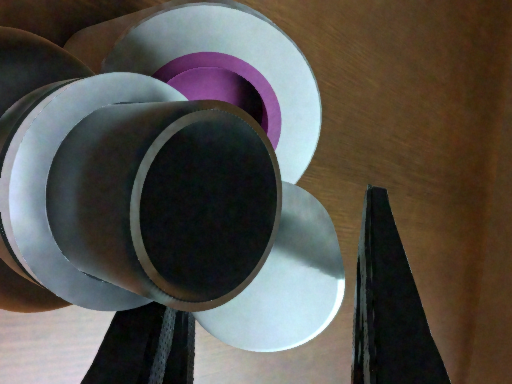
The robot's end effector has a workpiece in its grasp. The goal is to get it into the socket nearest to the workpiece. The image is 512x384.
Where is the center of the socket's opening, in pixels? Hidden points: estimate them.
[209, 127]
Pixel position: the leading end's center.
[264, 245]
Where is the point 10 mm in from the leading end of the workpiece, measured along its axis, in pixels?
[263, 269]
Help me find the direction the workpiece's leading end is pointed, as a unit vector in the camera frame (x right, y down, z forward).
[0.04, -0.35, 0.93]
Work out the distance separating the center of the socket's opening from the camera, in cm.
12.3 cm
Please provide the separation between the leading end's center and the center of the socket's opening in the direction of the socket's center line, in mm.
35.1
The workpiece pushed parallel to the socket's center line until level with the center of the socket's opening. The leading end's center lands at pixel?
[245, 174]
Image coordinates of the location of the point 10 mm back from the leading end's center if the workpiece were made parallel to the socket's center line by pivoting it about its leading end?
[272, 275]
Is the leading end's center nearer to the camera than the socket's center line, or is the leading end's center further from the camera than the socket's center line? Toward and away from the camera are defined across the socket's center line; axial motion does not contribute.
Further
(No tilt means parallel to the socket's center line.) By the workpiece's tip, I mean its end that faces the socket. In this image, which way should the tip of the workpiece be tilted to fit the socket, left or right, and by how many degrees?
Left, 8.8 degrees
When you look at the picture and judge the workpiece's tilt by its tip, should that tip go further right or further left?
The tip should go further left.
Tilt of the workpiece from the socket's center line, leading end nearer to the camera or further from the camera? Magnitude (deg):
8.8° further
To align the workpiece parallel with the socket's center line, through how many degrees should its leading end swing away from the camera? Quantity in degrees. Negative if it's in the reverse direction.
-8.8
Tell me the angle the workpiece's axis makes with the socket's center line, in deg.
12.5
